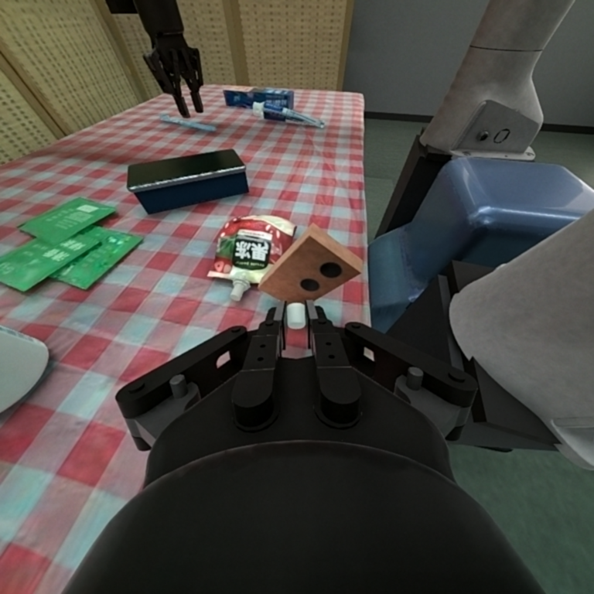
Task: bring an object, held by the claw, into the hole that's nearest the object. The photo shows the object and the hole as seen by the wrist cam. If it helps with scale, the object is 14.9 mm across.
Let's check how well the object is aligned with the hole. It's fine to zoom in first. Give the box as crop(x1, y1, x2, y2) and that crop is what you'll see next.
crop(250, 250, 350, 350)
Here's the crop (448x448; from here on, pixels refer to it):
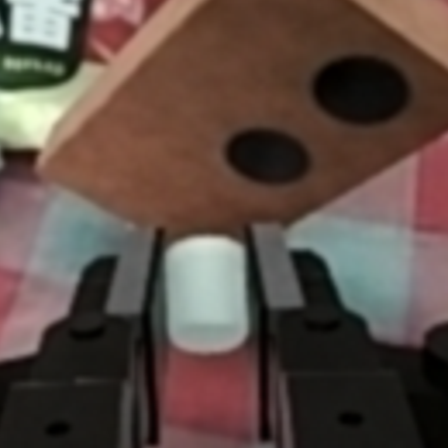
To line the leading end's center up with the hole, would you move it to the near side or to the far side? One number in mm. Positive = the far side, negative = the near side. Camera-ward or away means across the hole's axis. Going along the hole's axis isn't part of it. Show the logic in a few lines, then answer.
Leading end at (206,256), hole at (266,158)
Gap along the axis ≈ 22.0 mm
Pushed straight in, it lands at (229,162)
Its miss has a component of 12.4 px to the far side
Scale that way ≈ 3.17 px/mm
Offset = 12.4 / 3.17 = 3.9 mm
So: -3.9
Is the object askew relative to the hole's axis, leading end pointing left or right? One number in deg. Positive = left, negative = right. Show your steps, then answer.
Leading end at (206,256)
10 mm back along its center line: (207,306)
If it were straight, that would be at (194,304)
The difference has a component of 12.9 px right
At about 5.71 px/mm, that's 12.9 / 5.71 = 2.3 mm
Its back end leans asin(2.3 / 10) = 13° that way, so its leading end points left
So: 13
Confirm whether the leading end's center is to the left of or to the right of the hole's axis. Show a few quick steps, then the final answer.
Leading end at (206,256), hole at (266,158)
Gap along the axis ≈ 22.0 mm
Pushed straight in, it lands at (229,162)
Its miss has a component of 35.7 px left
Scale that way ≈ 5.18 px/mm
Offset = 35.7 / 5.18 = 6.9 mm
So: Left
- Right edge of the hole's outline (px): (307,167)
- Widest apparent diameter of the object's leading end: 82 px
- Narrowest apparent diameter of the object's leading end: 39 px
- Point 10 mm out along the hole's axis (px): (258,199)
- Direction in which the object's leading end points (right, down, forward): [-0.02, -0.86, 0.52]
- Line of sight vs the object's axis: 62°
